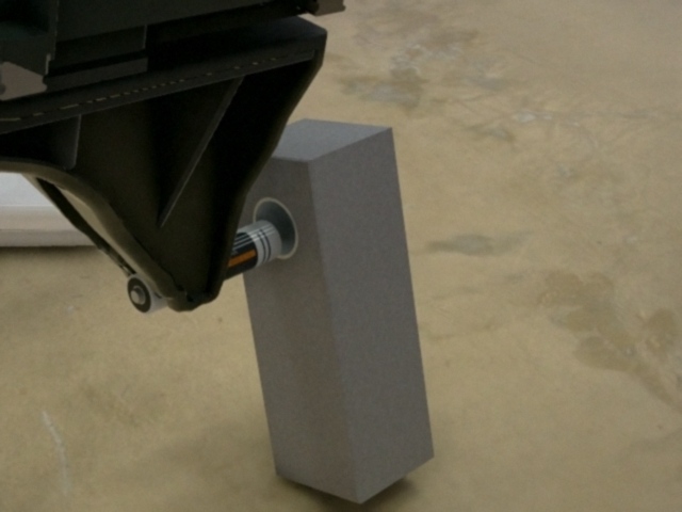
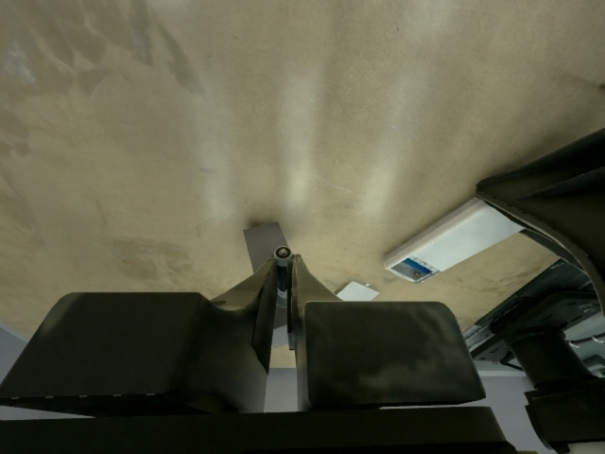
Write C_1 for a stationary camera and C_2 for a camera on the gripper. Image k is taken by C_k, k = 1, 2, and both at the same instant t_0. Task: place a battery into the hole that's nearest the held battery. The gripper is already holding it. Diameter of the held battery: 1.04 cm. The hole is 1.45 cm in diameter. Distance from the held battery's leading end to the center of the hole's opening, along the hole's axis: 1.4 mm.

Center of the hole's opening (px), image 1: (275, 228)
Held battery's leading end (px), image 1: (268, 238)
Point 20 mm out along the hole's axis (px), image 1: (216, 253)
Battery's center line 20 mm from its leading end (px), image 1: (209, 264)
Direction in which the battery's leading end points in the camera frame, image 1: [0.69, -0.32, 0.64]
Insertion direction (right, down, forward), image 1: [0.69, -0.32, 0.65]
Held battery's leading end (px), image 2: (285, 292)
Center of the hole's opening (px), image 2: (284, 296)
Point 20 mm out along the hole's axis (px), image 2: (283, 280)
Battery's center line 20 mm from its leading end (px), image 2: (284, 275)
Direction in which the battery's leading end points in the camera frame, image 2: [-0.01, 0.72, 0.69]
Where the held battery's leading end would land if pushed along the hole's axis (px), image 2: (285, 293)
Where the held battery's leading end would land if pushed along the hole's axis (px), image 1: (272, 236)
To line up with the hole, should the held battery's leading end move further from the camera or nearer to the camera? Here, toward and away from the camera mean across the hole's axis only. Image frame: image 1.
Nearer
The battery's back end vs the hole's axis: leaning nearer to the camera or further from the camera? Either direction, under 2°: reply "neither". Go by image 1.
neither
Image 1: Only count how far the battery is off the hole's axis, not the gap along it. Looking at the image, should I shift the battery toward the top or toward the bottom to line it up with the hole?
Shift it toward the top of the image.
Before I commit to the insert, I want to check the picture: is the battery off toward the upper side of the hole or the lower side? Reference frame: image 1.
It's off toward the lower side in the picture.
